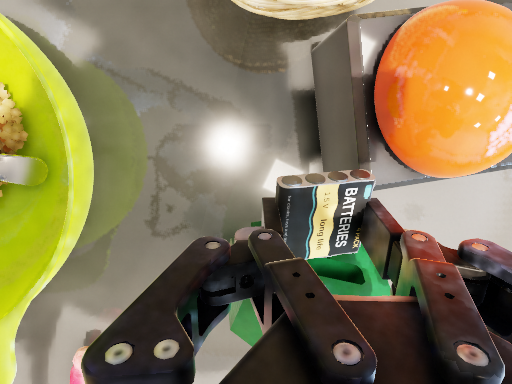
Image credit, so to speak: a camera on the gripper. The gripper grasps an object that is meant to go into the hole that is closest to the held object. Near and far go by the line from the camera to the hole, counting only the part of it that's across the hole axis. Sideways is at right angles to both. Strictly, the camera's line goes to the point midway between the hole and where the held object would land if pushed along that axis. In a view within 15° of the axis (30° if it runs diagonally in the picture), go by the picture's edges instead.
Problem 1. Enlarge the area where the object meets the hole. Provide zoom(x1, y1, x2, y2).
zoom(190, 120, 420, 350)
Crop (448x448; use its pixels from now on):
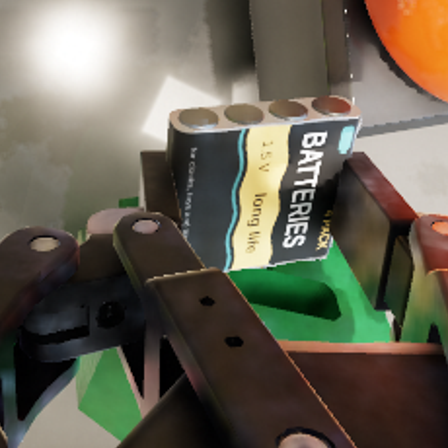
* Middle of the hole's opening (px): (257, 285)
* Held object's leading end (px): (244, 256)
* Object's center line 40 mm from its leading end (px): (265, 122)
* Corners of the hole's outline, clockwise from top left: (172, 248), (332, 284), (344, 323), (173, 286)
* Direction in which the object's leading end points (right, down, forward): [-0.03, 0.86, 0.51]
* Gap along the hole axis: 0.007 m
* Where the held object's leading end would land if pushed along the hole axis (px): (234, 275)

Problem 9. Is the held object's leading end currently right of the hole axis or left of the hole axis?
Left

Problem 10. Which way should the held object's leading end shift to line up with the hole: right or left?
Right

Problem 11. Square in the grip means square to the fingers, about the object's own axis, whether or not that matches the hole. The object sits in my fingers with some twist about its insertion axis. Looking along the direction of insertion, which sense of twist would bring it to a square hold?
Clockwise

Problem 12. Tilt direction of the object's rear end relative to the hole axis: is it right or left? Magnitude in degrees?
Left, 15.7°

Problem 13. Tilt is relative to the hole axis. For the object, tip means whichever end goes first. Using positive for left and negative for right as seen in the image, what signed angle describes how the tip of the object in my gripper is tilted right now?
-15.7°

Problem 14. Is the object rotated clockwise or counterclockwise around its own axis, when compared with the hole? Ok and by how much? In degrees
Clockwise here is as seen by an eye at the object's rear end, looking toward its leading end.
Counterclockwise, 13.2°
